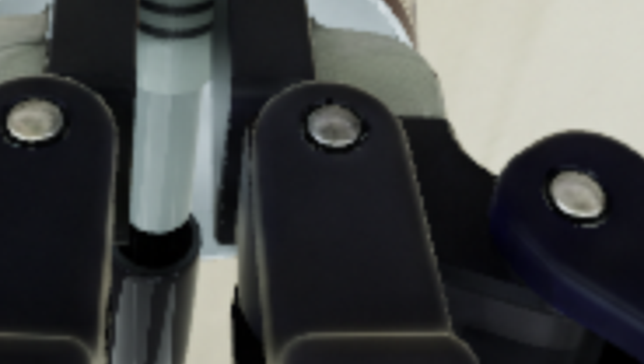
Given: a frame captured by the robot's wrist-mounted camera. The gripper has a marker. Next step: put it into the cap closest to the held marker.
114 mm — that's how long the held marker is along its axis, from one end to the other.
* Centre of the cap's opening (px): (154, 235)
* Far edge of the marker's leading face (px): (160, 177)
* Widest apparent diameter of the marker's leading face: 69 px
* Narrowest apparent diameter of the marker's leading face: 55 px
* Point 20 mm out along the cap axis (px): (164, 129)
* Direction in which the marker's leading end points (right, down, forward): [-0.11, 0.82, 0.56]
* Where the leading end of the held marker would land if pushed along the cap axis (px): (155, 223)
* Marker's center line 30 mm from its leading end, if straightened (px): (174, 34)
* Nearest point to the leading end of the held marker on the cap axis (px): (156, 216)
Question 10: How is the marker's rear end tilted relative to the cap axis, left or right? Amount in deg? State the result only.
Left, 1 degree
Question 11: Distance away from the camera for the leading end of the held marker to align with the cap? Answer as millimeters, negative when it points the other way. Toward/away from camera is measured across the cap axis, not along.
-1.9
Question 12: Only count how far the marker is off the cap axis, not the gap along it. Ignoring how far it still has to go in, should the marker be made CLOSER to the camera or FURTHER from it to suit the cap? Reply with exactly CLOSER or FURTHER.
CLOSER
